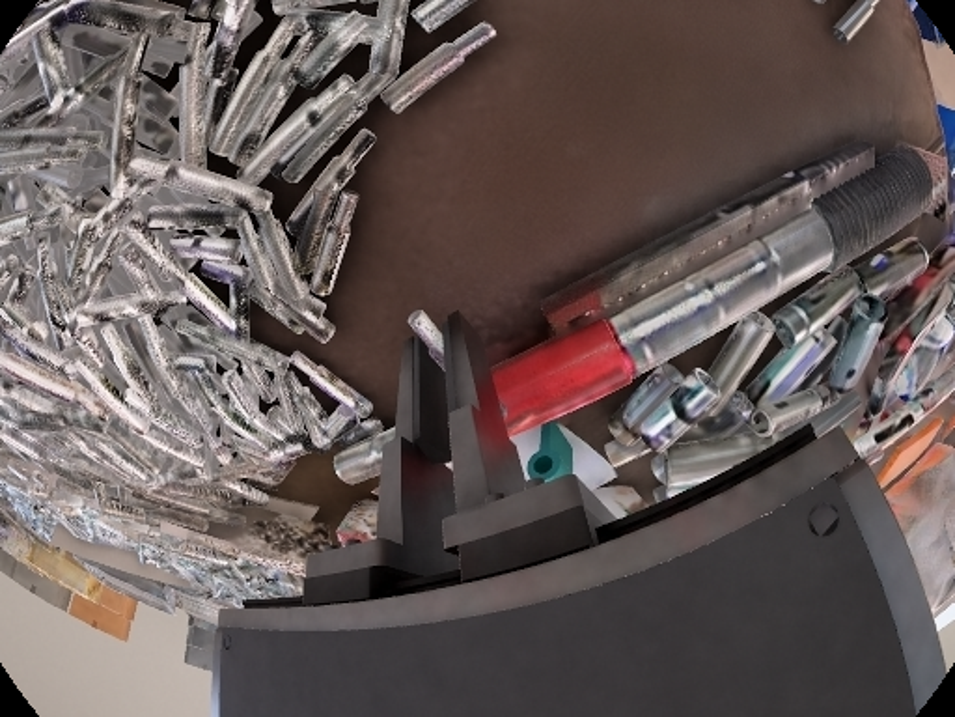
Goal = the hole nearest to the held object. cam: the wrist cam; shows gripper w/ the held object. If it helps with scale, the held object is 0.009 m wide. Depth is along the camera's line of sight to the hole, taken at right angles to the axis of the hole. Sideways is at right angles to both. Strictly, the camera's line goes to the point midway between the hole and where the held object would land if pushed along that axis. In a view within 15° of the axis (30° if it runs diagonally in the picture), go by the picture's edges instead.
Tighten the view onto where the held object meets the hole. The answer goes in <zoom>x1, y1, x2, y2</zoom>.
<zoom>410, 350, 600, 540</zoom>
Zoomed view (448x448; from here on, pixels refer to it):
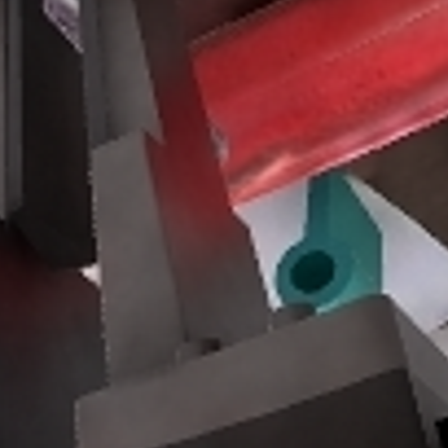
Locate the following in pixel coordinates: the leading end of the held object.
(206, 155)
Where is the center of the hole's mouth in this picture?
(312, 271)
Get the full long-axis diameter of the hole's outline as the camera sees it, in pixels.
48
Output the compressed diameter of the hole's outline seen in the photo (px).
38
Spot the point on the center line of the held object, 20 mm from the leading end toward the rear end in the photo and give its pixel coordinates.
(145, 83)
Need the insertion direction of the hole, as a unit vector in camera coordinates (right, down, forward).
[0.49, 0.64, 0.60]
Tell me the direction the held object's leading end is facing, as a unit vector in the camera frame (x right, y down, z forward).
[0.50, 0.64, 0.58]
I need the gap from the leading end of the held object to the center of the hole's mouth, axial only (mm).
48.2
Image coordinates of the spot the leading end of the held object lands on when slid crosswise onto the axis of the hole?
(208, 144)
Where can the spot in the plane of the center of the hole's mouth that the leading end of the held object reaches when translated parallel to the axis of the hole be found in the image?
(311, 281)
